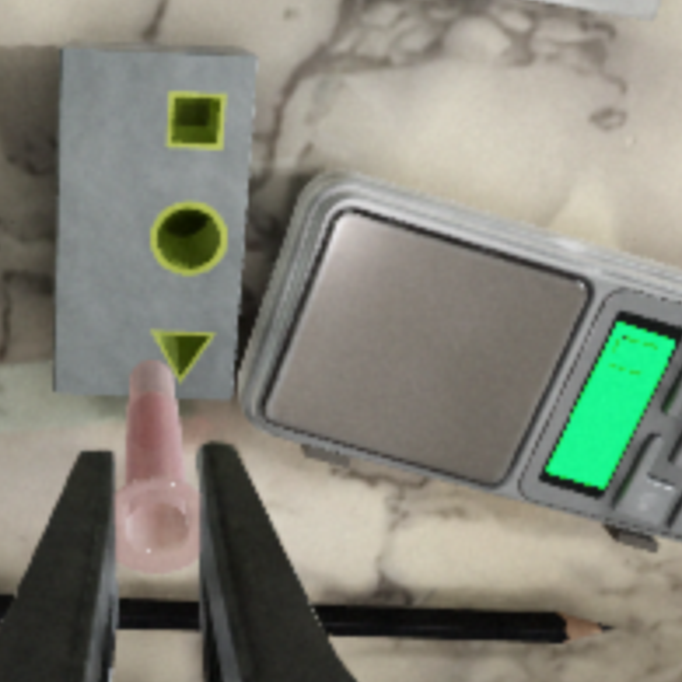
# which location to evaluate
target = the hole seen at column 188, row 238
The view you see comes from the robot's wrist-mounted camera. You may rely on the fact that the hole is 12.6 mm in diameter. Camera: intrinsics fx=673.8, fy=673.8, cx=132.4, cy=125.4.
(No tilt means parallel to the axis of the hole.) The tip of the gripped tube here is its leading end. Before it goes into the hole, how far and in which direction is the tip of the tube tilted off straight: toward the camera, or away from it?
4° toward the camera

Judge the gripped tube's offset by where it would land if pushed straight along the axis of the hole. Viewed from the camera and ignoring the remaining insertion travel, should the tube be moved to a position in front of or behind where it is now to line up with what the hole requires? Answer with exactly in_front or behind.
in_front

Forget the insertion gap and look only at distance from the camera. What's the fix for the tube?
Move it toward the camera.

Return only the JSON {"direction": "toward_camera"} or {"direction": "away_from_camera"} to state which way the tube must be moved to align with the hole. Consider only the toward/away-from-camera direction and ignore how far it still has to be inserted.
{"direction": "toward_camera"}

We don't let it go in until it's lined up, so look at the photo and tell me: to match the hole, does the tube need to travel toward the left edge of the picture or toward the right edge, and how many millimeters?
Toward the right edge, 10 mm

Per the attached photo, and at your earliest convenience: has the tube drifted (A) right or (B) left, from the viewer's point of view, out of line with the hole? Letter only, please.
B

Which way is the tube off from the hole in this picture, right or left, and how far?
Left, 10 mm
